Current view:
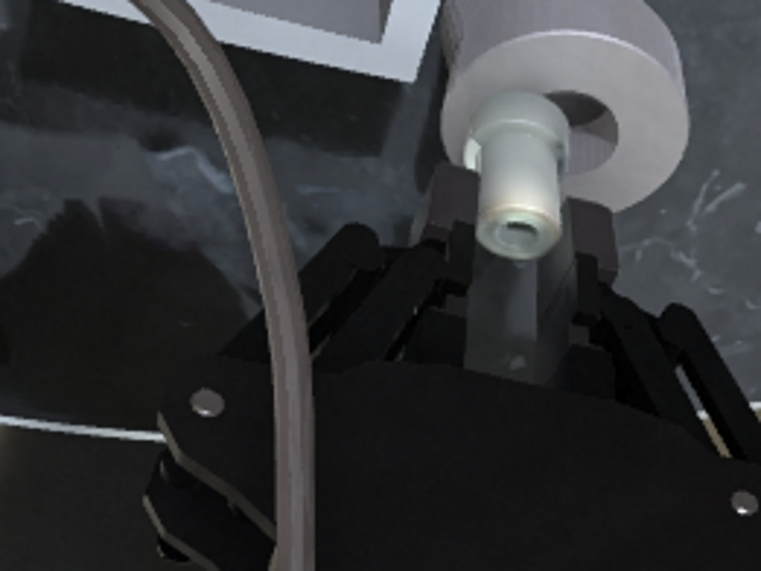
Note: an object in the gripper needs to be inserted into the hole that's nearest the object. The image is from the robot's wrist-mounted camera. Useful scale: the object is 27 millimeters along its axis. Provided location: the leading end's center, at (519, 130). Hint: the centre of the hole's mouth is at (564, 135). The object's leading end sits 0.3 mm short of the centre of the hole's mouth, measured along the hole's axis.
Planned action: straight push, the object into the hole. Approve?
Not yet. Shift the object 9.0 mm right and 0.8 mm farther from the camera. Then slide it straight in.
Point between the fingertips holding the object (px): (510, 205)
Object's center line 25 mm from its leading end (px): (509, 220)
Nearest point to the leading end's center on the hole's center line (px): (564, 136)
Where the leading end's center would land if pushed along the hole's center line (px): (519, 129)
